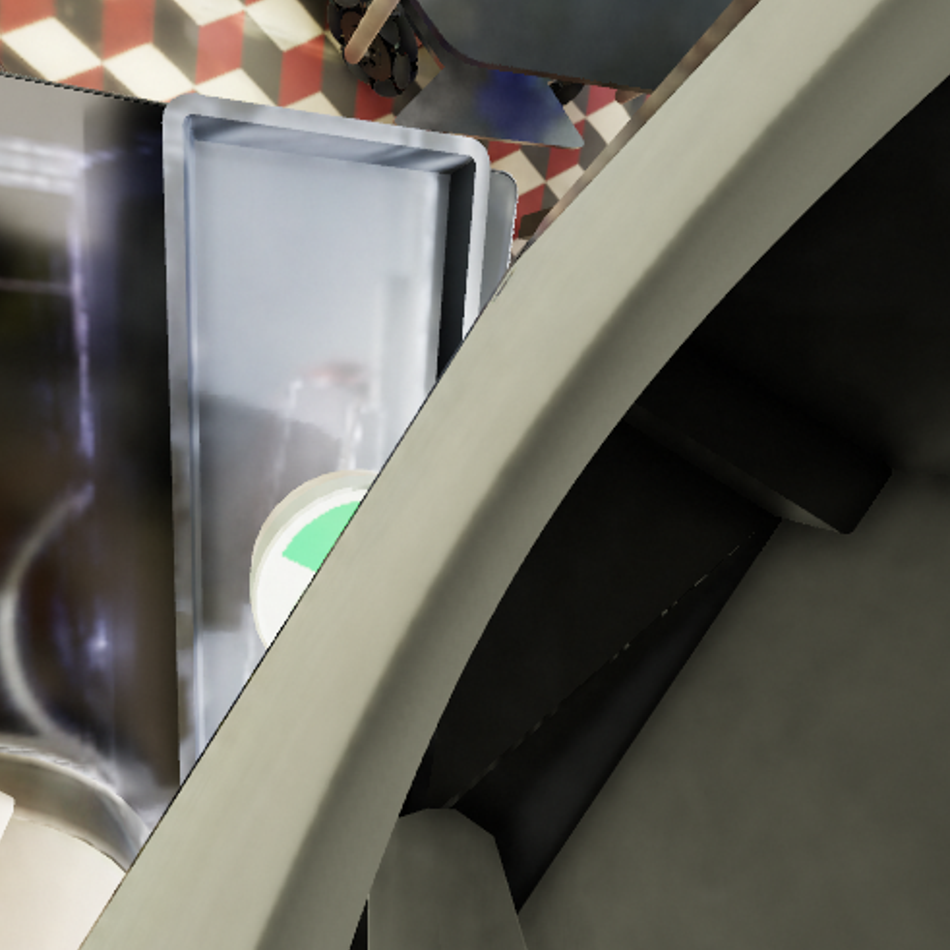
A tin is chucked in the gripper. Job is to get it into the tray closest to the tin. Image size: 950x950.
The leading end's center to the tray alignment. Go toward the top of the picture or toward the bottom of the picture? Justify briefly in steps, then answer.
Leading end at (349, 561), tray at (328, 531)
Gap along the axis ≈ 17.3 mm
Pushed straight in, it lands at (335, 539)
Its miss has a component of 9.5 px toward the bottom of the picture
Scale that way ≈ 2.83 px/mm
Offset = 9.5 / 2.83 = 3.4 mm
=> Up
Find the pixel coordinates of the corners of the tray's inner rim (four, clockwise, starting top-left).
(181, 112), (475, 157), (425, 807), (197, 862)
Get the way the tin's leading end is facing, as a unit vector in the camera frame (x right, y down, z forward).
[-0.28, -0.22, 0.94]
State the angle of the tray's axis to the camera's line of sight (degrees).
26°
